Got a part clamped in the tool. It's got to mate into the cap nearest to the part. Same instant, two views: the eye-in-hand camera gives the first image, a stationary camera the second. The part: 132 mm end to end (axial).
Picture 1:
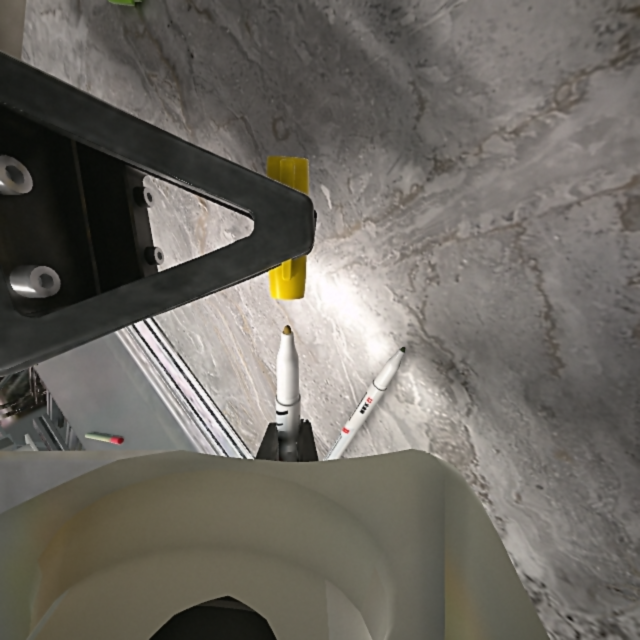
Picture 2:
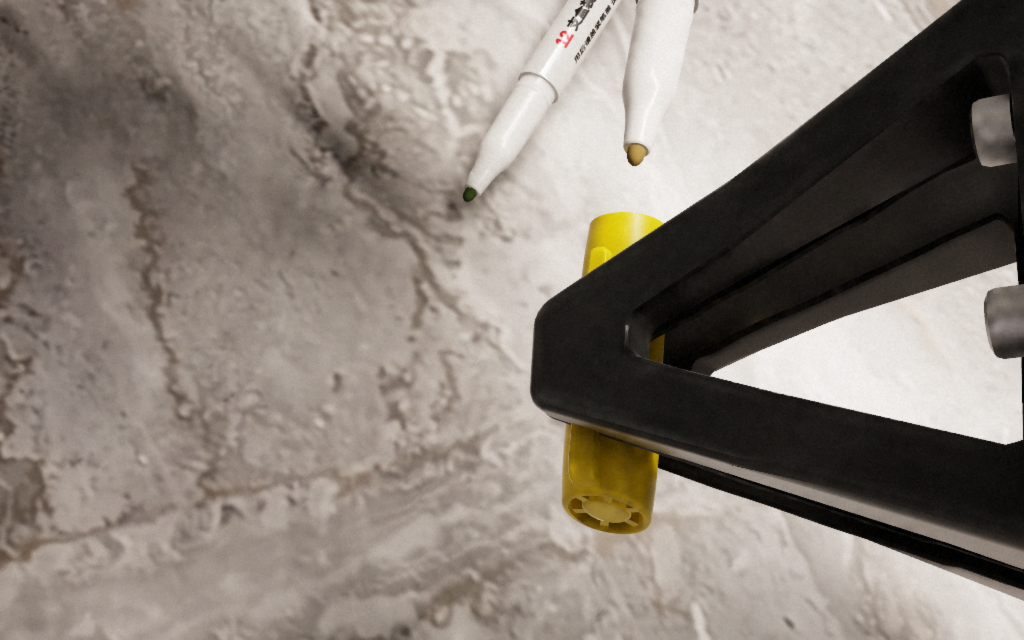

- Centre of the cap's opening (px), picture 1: [287, 296]
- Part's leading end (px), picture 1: [287, 325]
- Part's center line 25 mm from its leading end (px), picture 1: [288, 382]
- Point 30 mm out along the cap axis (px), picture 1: [287, 379]
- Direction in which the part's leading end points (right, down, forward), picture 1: [0.05, -0.89, -0.46]
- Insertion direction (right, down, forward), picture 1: [0.03, -0.96, -0.26]
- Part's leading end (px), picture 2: [633, 165]
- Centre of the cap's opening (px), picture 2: [628, 228]
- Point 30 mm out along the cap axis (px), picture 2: [642, 41]
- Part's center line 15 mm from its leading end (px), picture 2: [649, 85]
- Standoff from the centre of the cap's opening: 9.8 mm
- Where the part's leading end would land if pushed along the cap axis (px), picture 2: [628, 228]
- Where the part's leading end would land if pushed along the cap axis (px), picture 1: [287, 296]
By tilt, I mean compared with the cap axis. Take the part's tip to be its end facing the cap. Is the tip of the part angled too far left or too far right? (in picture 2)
Too far left
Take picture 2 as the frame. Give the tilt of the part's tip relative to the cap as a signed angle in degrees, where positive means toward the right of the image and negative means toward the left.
-5.6°
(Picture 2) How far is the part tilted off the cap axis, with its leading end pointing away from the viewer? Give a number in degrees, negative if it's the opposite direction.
-10.9
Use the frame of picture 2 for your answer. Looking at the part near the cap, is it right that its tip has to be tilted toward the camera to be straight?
No
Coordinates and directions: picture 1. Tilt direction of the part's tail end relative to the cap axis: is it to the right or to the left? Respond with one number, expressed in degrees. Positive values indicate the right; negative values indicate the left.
0.6
